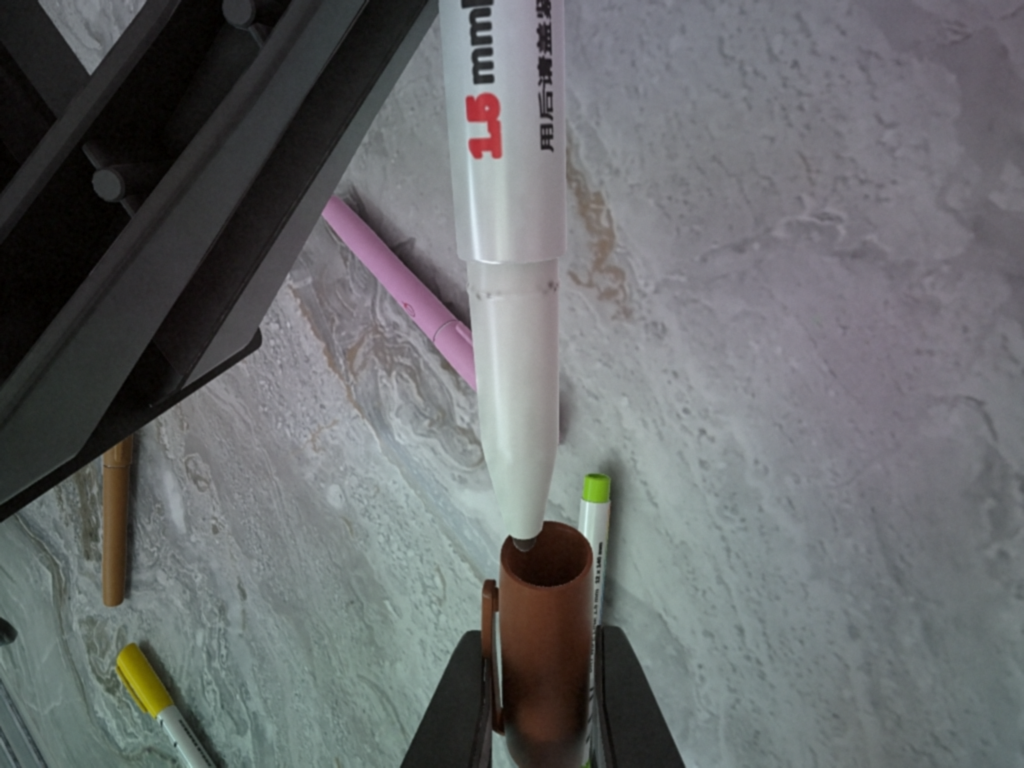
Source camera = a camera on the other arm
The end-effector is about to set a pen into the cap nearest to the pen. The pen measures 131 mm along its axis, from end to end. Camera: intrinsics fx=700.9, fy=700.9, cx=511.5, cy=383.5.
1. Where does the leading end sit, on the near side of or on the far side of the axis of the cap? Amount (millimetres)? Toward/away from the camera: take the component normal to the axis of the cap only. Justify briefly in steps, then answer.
Leading end at [524, 549], cap at [546, 553]
Gap along the axis ≈ 4.9 mm
Pushed straight in, it lands at [525, 580]
Its miss has a component of 26.9 px to the near side
Scale that way ≈ 6.86 px/mm
Offset = 26.9 / 6.86 = 3.9 mm
Answer: near side, 3.9 mm
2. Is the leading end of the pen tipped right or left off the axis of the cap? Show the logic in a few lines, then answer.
Leading end at [524, 549]
30 mm back along its center line: [512, 270]
If it were straight, that would be at [520, 298]
The difference has a component of 9.6 px left
At about 11.41 px/mm, that's 9.6 / 11.41 = 0.8 mm
Its back end leans asin(0.8 / 30) = 2° that way, so its leading end points right
Answer: right
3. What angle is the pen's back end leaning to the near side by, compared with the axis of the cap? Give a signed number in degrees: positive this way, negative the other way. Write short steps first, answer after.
If it were straight, the pen would be seen about 43° from end-on
It's seen about 57° from end-on
Its back end leans 57 - 43 = 14° to the far side, so its leading end points to the near side
Answer: -14
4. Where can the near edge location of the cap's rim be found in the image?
[547, 586]
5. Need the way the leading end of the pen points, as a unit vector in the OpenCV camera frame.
[0.05, 0.94, 0.34]
